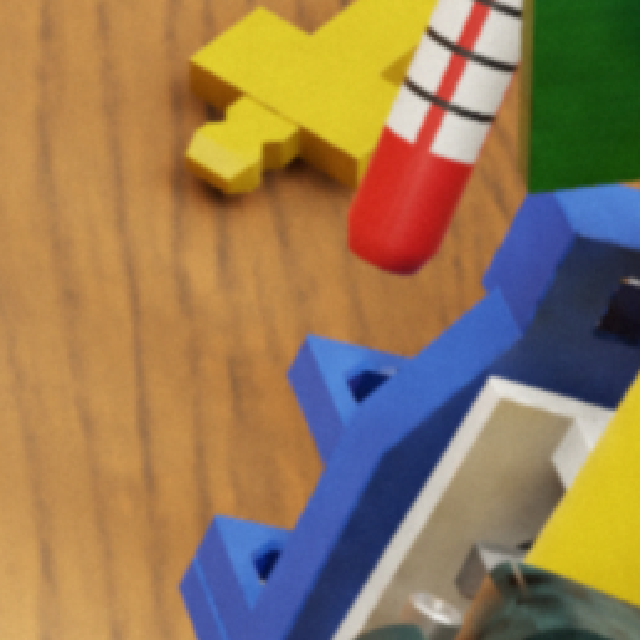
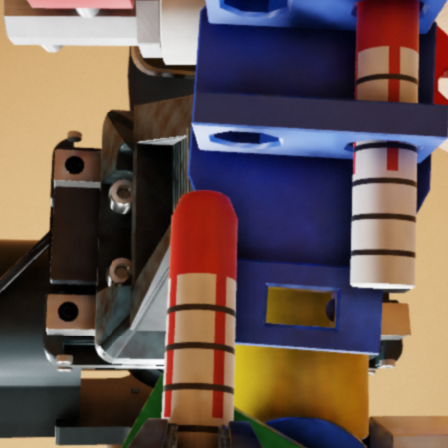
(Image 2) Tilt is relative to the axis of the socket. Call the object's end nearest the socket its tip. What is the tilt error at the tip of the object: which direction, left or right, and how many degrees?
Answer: Left, 2°

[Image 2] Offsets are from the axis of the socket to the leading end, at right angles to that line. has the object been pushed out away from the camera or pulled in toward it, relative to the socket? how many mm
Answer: pulled in toward the camera, 6.2 mm

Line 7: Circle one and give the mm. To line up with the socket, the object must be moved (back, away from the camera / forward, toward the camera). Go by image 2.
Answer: Back, away from the camera, 6.2 mm

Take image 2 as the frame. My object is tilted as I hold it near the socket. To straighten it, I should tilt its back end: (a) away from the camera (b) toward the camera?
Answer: a

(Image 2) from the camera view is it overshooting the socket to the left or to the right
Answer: to the left

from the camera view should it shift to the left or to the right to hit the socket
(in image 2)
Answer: to the right

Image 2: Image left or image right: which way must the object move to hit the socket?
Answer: Image right
